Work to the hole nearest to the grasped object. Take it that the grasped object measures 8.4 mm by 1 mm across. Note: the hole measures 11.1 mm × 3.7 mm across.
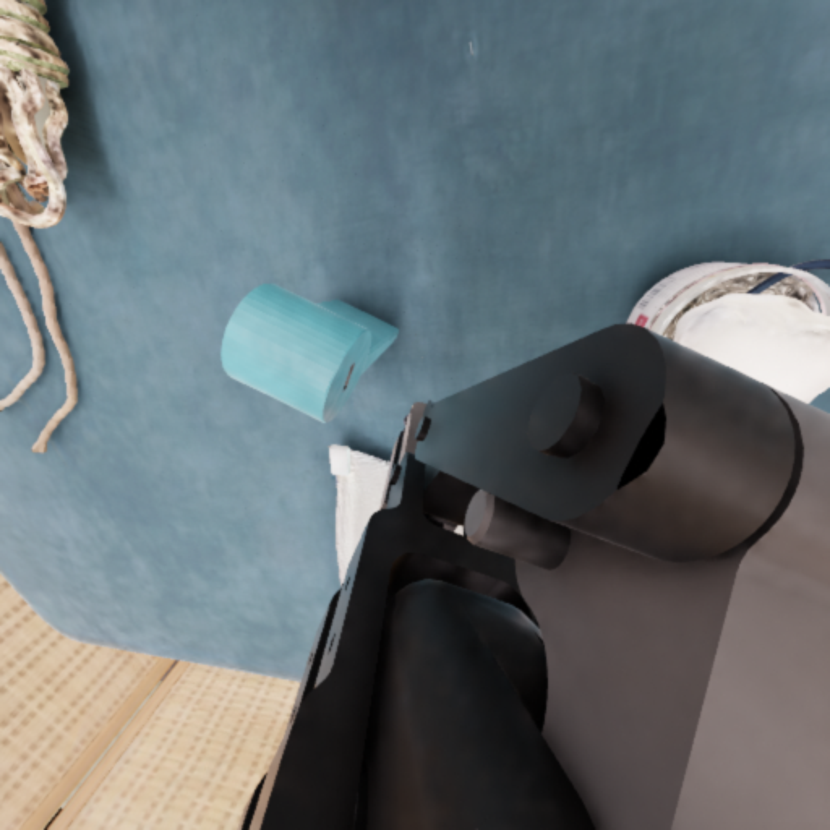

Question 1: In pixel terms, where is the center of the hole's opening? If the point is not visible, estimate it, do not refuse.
(348, 377)

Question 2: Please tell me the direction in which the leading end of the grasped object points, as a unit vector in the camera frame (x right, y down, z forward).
[-0.90, -0.43, 0.02]

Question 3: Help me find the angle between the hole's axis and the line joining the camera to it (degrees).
77°

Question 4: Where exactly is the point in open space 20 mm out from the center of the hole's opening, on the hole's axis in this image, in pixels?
(397, 401)

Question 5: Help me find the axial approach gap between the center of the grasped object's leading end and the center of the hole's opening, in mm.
25 mm

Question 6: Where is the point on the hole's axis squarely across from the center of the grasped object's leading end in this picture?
(410, 407)

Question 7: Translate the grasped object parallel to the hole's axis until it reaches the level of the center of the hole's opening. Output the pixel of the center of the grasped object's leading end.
(343, 388)

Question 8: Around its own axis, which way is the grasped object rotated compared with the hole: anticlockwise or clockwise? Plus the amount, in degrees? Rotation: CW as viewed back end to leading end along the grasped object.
Unclear from this view: somewhere between 12° clockwise and 21° anticlockwise. A closer look or another angle would help.

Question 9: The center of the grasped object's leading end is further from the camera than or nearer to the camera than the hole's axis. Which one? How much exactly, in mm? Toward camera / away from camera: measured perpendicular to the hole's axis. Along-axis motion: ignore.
Can't tell exactly from this view: probably between 2 mm nearer and 9 mm further. I'd look again from closer, or from another side.
